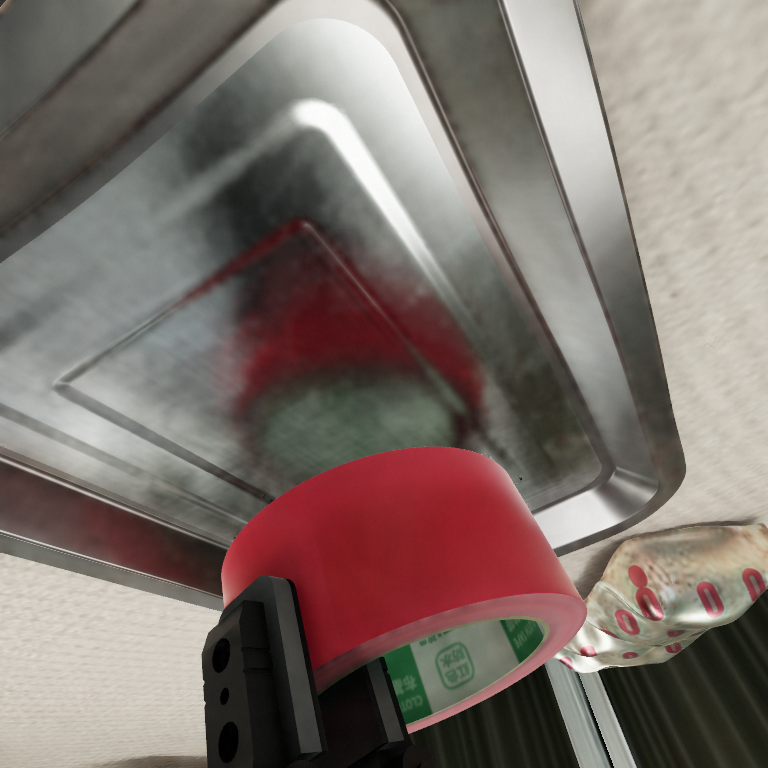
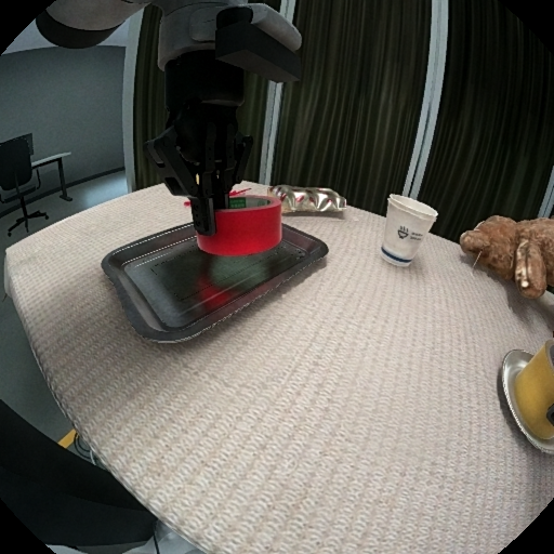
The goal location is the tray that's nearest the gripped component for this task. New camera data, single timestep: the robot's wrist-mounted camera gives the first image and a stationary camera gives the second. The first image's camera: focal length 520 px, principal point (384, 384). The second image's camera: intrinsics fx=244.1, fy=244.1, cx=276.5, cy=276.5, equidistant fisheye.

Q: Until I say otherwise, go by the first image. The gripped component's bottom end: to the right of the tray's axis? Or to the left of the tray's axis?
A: Right

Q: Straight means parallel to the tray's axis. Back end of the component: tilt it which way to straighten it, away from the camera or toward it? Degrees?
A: Away from the camera, 4°

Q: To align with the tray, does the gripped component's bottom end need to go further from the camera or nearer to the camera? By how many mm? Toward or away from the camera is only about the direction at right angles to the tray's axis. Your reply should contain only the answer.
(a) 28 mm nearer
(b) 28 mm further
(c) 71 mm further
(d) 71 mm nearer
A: a

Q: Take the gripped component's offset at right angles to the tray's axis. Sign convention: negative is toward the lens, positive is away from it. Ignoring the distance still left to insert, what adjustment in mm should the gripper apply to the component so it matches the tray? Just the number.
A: -28
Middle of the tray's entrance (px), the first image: (354, 479)
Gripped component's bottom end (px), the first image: (378, 547)
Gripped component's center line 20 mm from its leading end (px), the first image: (396, 604)
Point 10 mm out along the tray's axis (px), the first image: (359, 508)
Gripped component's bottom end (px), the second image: (239, 238)
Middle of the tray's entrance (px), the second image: (217, 249)
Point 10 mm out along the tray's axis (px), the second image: (217, 242)
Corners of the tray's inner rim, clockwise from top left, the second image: (105, 257), (243, 210), (328, 246), (163, 341)
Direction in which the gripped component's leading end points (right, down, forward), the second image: [0.00, 0.87, 0.50]
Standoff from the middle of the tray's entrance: 11 mm
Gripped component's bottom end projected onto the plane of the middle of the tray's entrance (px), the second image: (239, 246)
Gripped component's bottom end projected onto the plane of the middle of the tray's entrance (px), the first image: (372, 519)
